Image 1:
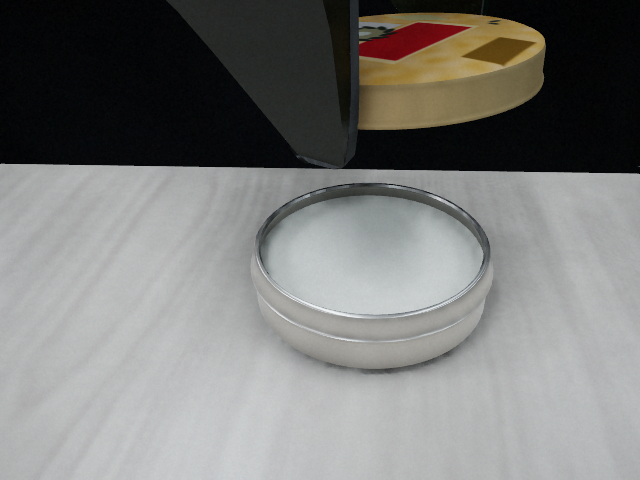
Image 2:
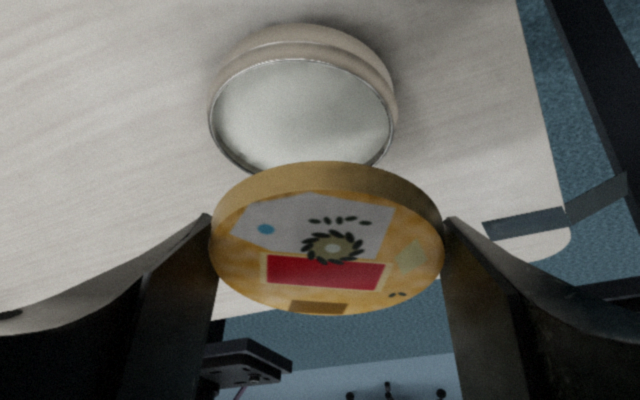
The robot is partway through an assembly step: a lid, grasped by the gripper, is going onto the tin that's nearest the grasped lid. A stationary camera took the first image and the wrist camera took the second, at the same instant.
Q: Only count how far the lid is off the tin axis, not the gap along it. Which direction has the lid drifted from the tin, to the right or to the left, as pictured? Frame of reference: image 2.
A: It has drifted to the right.
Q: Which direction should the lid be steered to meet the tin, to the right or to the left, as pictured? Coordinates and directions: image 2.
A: It should be steered to the left.
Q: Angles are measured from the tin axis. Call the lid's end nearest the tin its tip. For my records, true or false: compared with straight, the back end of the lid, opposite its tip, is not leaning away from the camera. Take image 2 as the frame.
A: True
